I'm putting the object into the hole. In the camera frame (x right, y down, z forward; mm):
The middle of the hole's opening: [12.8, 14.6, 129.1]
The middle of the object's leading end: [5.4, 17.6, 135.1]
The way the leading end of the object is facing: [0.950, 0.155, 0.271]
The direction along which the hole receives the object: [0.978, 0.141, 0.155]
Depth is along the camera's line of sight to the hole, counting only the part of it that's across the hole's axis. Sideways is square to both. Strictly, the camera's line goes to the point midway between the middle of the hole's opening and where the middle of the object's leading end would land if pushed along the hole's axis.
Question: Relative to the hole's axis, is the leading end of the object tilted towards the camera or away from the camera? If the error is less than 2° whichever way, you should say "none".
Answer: Away
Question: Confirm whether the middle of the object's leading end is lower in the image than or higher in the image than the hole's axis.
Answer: Lower
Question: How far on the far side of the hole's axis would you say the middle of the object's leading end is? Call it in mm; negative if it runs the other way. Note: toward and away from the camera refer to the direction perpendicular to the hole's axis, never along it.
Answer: +7.4
